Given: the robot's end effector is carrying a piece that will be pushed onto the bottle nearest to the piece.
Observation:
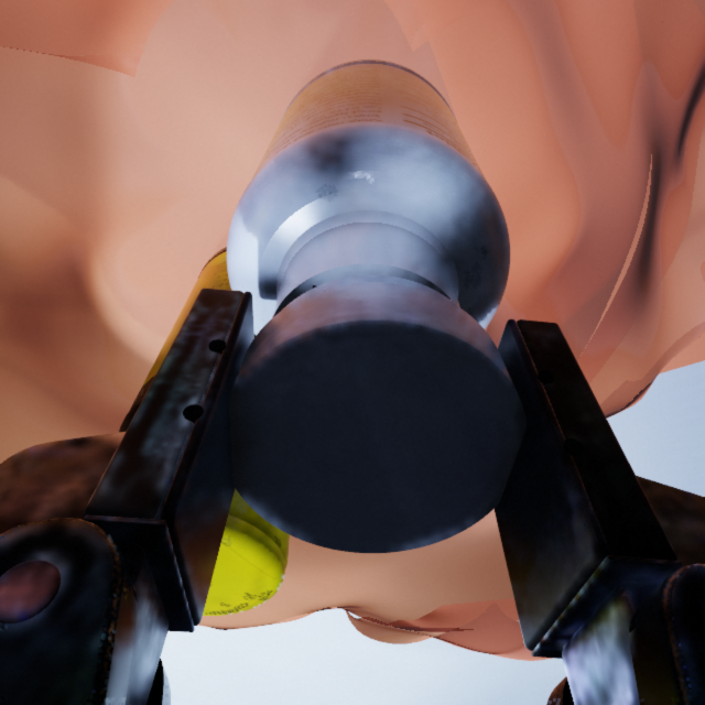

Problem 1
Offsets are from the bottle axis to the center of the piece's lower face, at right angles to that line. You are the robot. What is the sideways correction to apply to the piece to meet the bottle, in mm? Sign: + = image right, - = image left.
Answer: -0.6 mm

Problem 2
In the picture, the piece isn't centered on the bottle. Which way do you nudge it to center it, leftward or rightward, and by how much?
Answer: Leftward, 0.6 mm

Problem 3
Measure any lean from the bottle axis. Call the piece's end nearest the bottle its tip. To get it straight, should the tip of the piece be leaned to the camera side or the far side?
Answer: Lean it 8° to the camera side.

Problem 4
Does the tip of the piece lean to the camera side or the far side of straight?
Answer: It leans to the far side, by 8°.

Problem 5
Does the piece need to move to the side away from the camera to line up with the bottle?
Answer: No
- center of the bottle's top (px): (366, 351)
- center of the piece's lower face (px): (370, 383)
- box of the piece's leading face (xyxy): [254, 275, 487, 468]
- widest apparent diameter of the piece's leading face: 234 px
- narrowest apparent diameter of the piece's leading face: 192 px
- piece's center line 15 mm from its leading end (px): (372, 449)
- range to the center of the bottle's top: 8.1 cm
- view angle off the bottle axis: 39°
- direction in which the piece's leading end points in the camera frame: [0.01, -0.52, 0.85]
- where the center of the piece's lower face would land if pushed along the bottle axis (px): (370, 361)
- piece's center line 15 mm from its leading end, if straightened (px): (370, 459)
